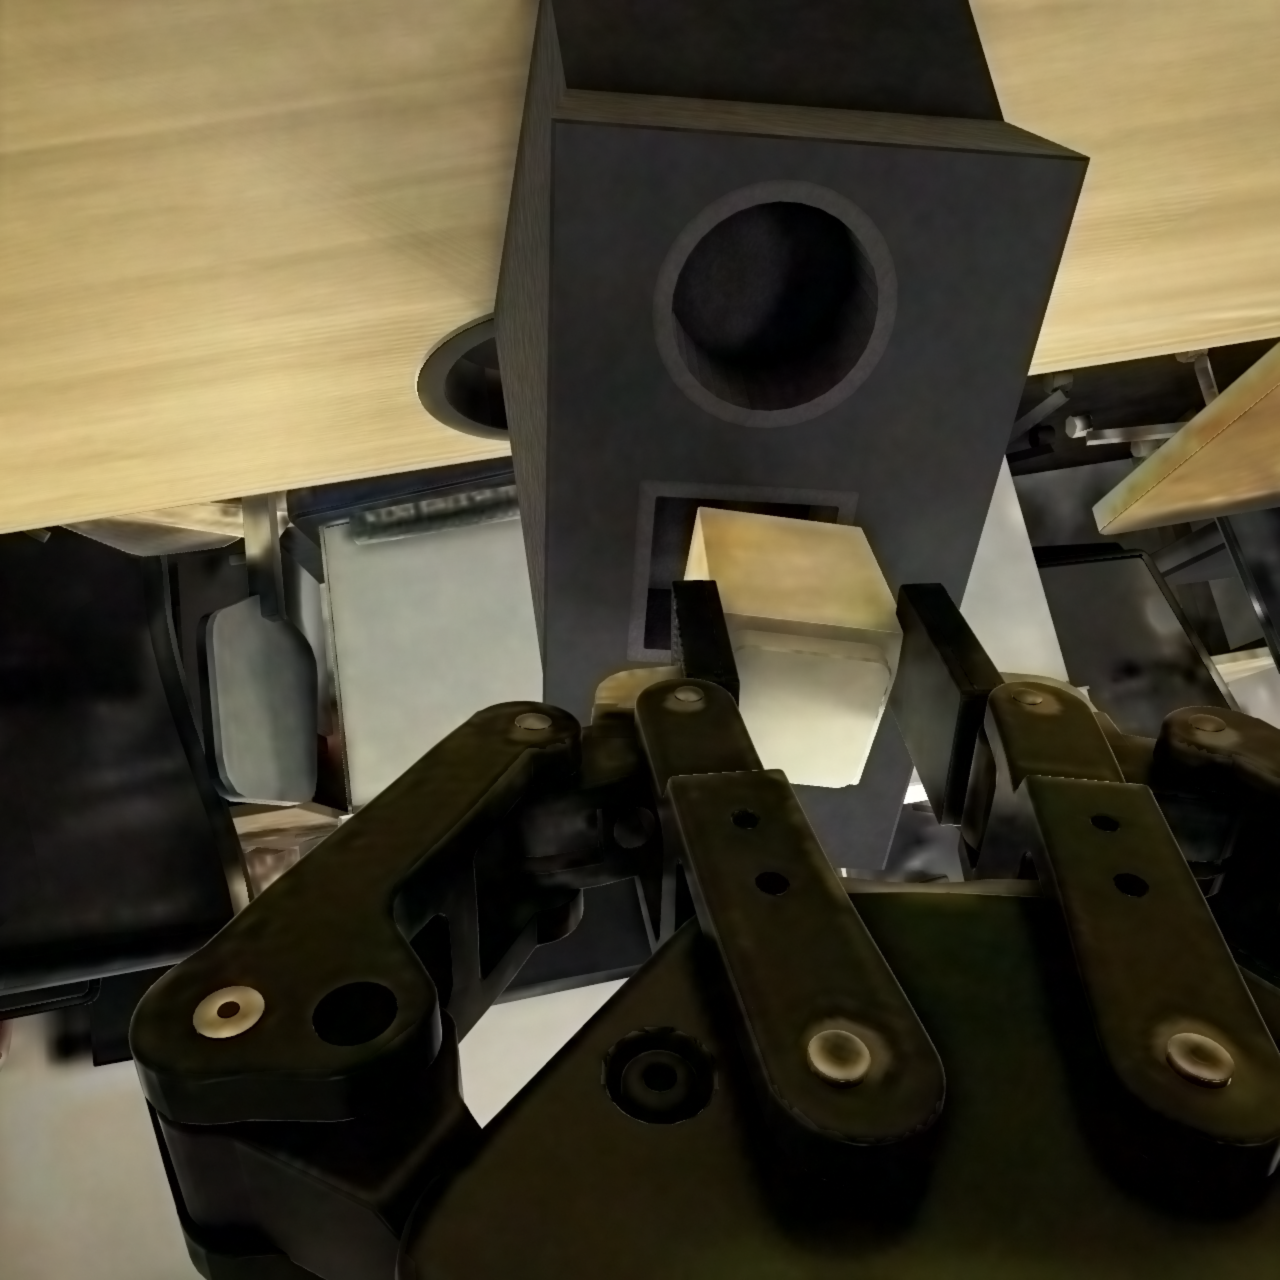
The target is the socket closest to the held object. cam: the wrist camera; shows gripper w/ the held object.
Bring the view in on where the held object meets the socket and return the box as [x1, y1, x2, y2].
[580, 360, 1080, 860]
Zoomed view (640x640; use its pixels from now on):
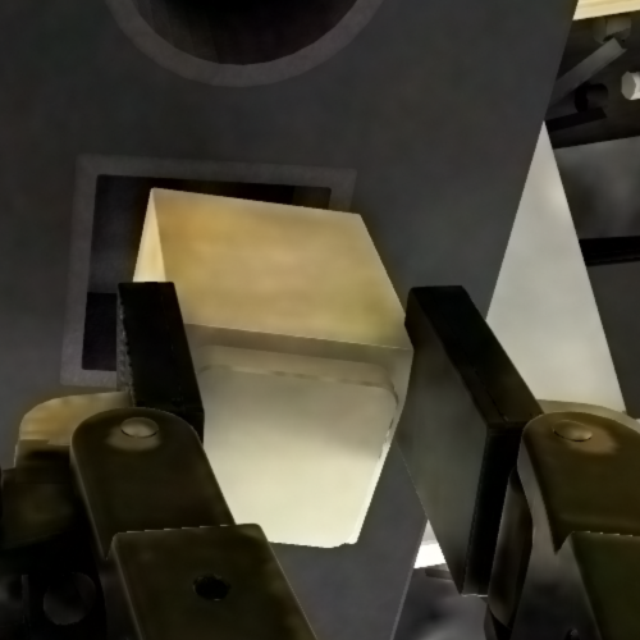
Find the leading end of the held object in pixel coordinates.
(234, 292)
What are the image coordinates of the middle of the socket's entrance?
(200, 282)
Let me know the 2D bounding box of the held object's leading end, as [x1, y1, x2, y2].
[115, 186, 360, 388]
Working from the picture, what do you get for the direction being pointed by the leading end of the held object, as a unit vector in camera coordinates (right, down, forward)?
[-0.02, -0.54, 0.84]
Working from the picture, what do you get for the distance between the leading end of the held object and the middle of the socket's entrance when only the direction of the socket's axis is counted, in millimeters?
10.0 mm
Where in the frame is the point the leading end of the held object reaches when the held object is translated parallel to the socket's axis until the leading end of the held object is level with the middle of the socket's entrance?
(227, 260)
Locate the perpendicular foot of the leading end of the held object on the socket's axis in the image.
(206, 315)
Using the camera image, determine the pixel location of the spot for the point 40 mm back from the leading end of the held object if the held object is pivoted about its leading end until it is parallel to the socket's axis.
(267, 452)
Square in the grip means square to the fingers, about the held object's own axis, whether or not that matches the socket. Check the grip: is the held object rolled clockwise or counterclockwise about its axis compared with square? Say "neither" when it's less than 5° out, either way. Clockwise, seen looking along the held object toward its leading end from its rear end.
clockwise
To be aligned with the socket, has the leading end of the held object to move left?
yes
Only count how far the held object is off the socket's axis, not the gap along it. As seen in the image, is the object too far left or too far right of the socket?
Too far right
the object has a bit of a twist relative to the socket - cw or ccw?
cw
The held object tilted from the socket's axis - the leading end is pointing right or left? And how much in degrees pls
left, 0.9°
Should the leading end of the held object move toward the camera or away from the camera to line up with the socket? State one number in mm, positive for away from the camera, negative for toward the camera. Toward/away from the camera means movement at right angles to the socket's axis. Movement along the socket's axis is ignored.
+3.2
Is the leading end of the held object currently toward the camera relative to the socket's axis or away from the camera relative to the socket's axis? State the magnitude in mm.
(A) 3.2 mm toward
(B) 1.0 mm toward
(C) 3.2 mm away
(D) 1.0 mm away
A
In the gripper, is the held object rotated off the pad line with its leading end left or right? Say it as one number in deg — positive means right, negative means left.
-0.8
